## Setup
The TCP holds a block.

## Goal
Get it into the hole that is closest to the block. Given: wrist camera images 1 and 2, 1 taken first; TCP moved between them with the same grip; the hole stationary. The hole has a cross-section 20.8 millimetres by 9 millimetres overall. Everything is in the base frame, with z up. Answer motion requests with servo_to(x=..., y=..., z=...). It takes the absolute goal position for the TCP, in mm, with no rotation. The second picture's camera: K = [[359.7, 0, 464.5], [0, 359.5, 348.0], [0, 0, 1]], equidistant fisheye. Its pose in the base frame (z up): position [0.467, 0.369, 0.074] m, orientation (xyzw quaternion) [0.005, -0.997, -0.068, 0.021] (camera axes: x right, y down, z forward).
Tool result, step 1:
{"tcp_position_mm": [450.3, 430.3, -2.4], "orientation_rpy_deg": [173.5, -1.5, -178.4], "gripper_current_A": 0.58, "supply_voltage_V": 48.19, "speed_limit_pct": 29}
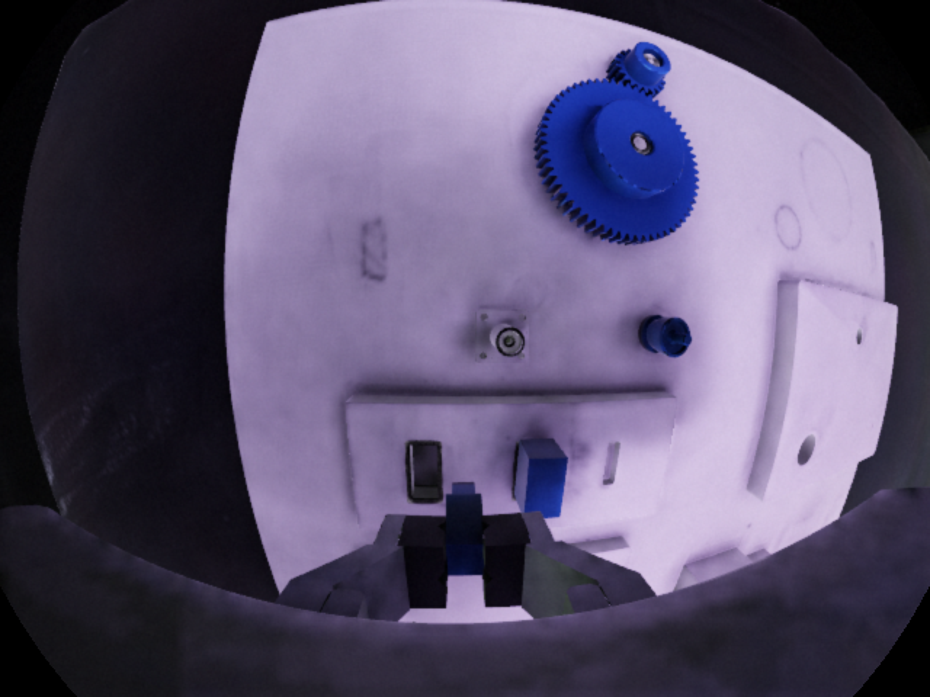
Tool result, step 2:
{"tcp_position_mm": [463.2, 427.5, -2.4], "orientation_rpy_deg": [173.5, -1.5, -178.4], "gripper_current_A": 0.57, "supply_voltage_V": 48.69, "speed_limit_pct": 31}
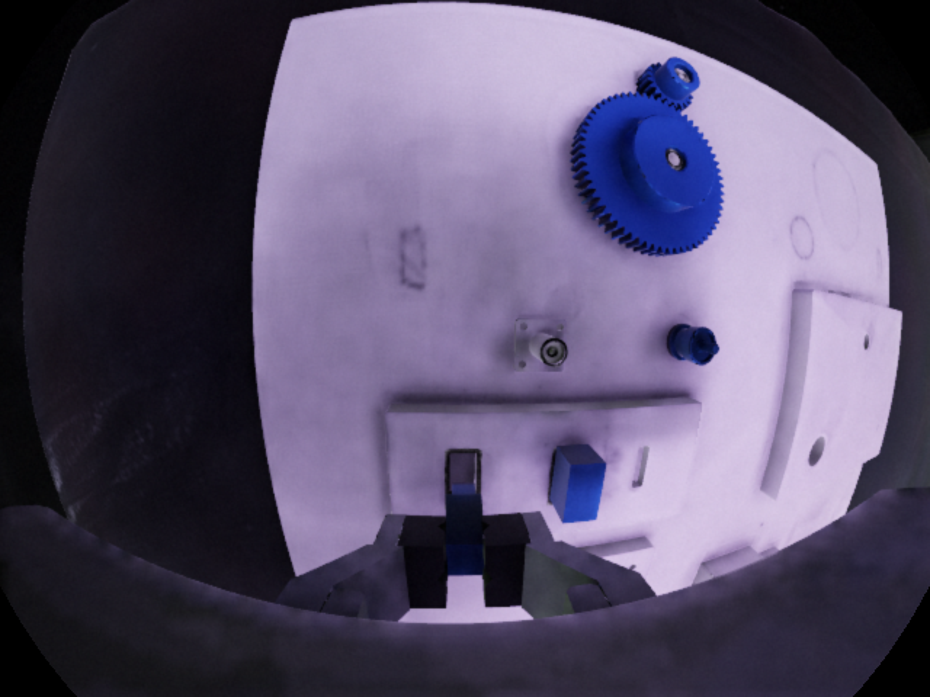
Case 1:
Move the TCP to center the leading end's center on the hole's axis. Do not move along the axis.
servo_to(x=463.0, y=427.0, z=-2.4)
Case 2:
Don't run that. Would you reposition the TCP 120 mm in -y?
servo_to(x=463.2, y=307.5, z=-2.4)
